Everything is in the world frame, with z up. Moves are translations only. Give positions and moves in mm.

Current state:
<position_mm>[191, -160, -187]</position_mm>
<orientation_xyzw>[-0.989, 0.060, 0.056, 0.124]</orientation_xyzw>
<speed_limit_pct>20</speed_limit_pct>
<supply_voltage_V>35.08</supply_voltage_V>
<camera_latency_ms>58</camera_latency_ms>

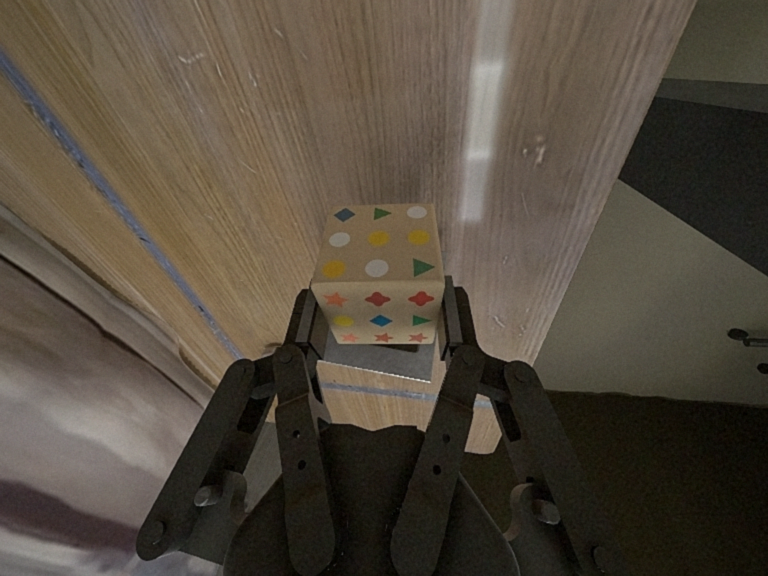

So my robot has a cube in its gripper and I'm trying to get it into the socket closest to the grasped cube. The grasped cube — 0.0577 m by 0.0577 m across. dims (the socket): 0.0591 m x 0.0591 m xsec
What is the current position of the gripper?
[191, -160, -187]
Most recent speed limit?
20%
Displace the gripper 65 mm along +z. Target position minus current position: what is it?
[0, 0, 65]
